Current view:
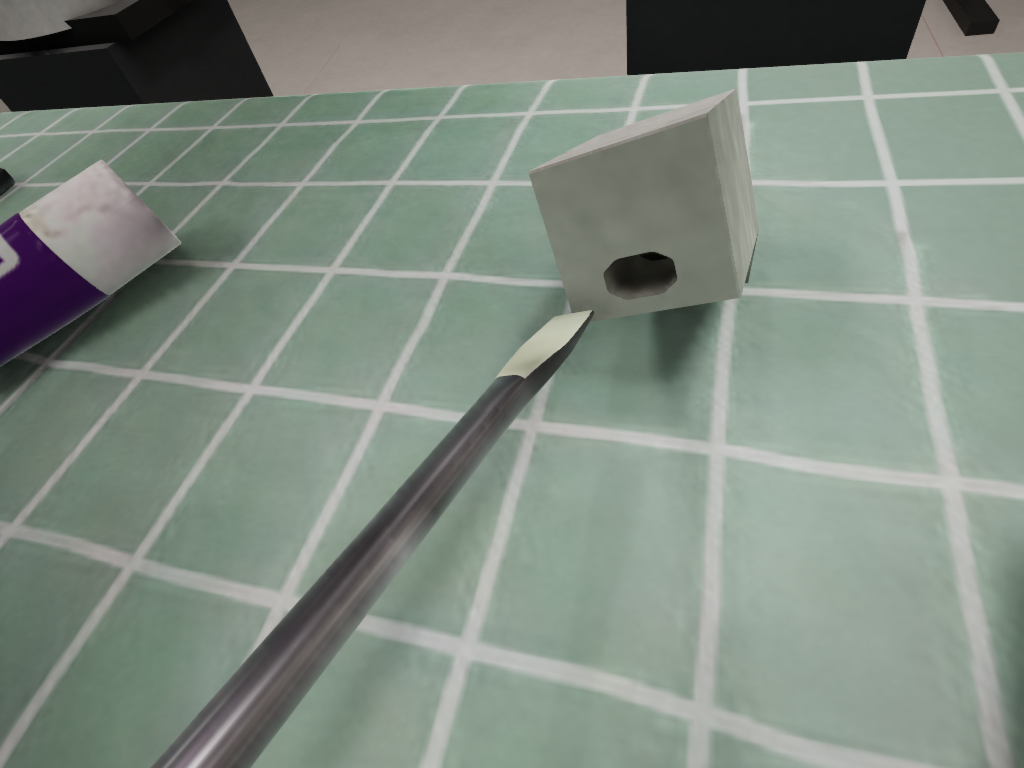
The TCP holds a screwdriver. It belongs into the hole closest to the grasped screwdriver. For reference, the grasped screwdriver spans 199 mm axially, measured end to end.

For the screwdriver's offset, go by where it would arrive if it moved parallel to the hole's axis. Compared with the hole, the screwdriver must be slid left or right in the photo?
Right

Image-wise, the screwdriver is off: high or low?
Low

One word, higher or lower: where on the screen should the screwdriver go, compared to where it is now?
higher
